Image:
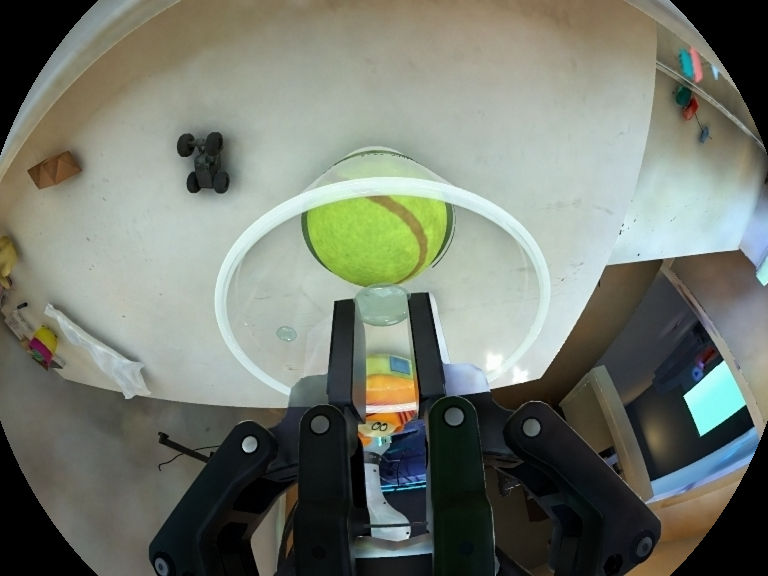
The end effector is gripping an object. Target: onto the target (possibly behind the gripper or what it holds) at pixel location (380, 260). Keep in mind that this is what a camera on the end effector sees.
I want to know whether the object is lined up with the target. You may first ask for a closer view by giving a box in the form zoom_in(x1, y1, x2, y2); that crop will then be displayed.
zoom_in(300, 220, 440, 360)
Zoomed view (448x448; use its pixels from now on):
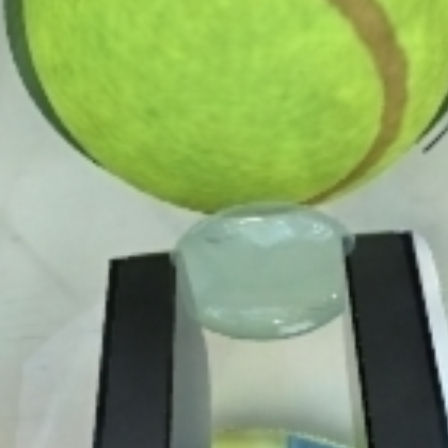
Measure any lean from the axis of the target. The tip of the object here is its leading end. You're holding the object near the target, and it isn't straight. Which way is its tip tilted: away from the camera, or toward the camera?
toward
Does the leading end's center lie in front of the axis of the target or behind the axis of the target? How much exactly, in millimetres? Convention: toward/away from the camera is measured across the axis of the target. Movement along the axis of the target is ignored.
Behind, 3.7 mm
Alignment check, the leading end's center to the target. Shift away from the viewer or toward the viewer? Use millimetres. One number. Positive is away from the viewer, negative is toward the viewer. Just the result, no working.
-3.7
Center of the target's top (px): (256, 130)
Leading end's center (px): (264, 251)
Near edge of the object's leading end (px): (259, 191)
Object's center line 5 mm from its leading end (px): (267, 290)
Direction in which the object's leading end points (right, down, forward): [-0.05, -0.78, 0.62]
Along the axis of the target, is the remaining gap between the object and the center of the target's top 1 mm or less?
No
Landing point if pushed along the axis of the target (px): (257, 155)
